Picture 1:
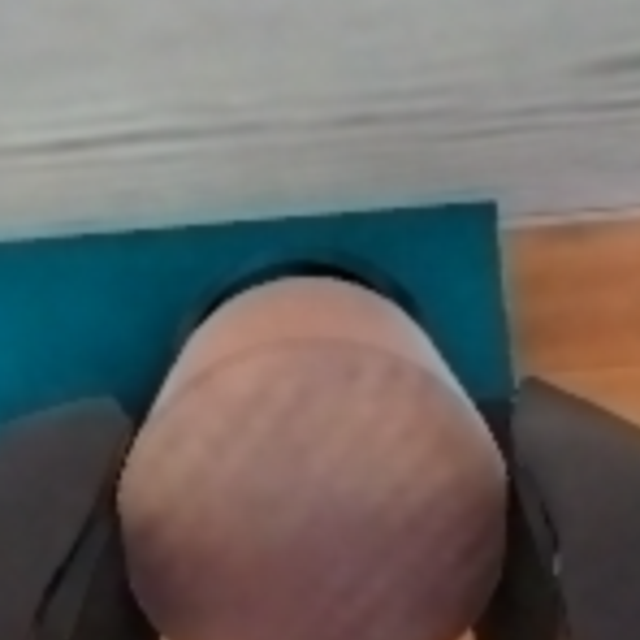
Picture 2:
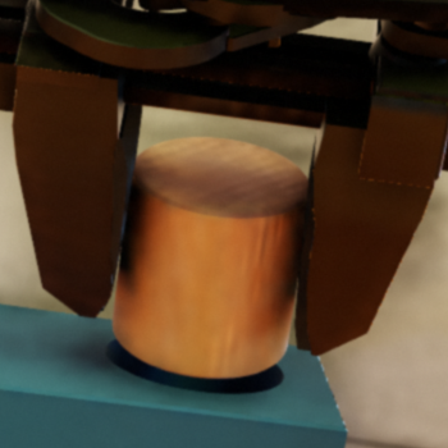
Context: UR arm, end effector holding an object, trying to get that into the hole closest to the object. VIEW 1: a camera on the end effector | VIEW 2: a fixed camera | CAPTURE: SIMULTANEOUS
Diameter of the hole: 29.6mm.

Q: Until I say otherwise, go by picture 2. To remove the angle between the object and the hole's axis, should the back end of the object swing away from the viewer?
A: Yes
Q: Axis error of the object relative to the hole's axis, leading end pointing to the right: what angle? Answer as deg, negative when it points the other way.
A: 1
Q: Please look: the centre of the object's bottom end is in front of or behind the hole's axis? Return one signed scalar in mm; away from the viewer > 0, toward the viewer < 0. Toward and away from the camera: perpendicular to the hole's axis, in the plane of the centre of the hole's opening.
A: -3
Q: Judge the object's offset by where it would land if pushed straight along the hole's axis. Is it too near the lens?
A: Yes
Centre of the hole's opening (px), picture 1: [306, 389]
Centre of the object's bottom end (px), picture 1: [309, 421]
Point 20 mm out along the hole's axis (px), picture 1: [312, 401]
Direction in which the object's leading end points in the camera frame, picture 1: [-0.03, -0.39, 0.92]
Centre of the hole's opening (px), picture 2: [194, 362]
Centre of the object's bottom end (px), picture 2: [199, 335]
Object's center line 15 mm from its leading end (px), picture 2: [210, 254]
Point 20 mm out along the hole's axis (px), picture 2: [213, 246]
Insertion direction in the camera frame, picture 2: [-0.14, 0.95, 0.28]
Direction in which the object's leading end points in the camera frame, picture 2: [-0.10, 0.88, 0.47]
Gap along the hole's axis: 6 mm
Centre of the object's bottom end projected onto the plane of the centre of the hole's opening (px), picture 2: [194, 368]
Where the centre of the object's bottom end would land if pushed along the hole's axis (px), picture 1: [307, 416]
